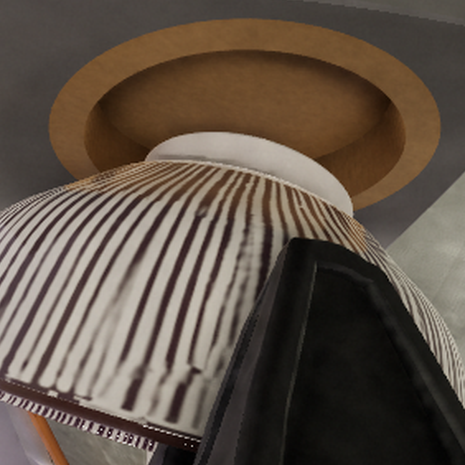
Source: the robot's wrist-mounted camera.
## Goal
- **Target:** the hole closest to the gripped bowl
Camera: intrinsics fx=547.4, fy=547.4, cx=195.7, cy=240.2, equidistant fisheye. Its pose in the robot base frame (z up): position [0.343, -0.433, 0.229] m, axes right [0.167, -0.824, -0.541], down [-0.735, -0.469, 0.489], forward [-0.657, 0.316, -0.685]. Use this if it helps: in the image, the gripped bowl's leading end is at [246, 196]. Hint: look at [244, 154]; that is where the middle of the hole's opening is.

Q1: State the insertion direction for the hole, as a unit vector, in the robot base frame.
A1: [0.46, 0.52, -0.72]

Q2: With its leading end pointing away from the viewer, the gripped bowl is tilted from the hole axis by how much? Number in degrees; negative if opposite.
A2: 5

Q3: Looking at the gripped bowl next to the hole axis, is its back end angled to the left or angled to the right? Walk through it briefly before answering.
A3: Leading end at [246, 196]
50 mm back along its center line: [187, 409]
If it were straight, that would be at [244, 419]
The difference has a component of 56.3 px to the left
At about 4.95 px/mm, that's 56.3 / 4.95 = 11.4 mm
Its back end leans asin(11.4 / 50) = 13° that way, so its leading end points to the right
So: left

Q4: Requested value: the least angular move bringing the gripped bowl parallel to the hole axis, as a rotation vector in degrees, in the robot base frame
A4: [12, -5, 5]
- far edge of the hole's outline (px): [245, 217]
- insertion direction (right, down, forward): [0.03, -0.94, 0.35]
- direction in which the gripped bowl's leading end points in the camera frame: [0.27, -0.88, 0.39]
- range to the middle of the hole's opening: 13.0 cm
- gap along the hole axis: 10.4 mm
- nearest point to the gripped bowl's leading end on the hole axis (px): [245, 193]
